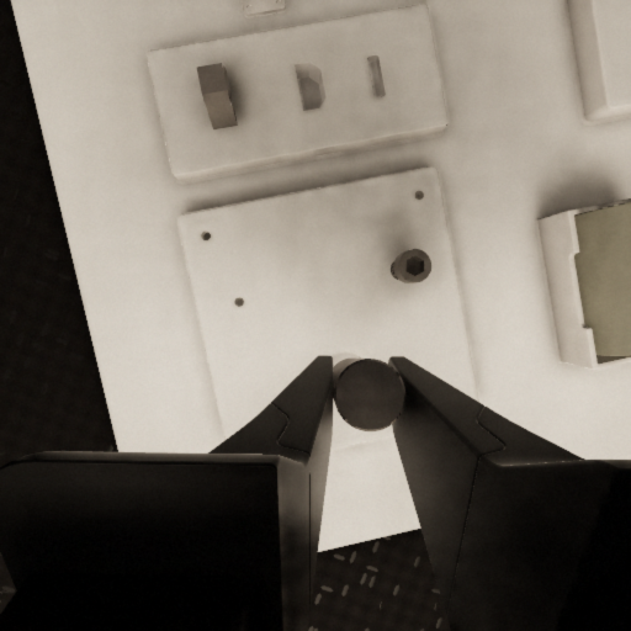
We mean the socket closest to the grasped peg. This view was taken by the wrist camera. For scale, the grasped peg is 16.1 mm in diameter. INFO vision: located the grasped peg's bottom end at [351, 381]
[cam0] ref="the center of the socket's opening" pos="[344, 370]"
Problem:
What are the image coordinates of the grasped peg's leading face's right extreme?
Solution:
[375, 381]
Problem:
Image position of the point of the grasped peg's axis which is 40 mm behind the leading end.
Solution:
[365, 391]
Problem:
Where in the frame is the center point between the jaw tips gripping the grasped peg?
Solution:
[354, 373]
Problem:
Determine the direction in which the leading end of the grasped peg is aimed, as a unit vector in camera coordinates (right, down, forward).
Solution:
[0.01, 0.10, 0.99]
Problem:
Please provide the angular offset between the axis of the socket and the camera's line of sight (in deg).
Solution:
13.3 deg
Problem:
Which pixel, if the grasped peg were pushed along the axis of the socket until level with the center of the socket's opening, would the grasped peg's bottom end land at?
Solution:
[341, 365]
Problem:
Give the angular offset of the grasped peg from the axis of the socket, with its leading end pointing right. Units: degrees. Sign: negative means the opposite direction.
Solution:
3.8
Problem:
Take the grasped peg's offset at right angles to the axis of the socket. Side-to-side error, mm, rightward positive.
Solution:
-1.5 mm
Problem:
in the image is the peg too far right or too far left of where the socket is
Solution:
too far left
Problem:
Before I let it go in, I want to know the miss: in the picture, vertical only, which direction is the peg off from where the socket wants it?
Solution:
Up
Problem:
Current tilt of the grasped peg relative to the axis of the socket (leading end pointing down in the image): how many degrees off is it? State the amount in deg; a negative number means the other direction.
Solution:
8.9
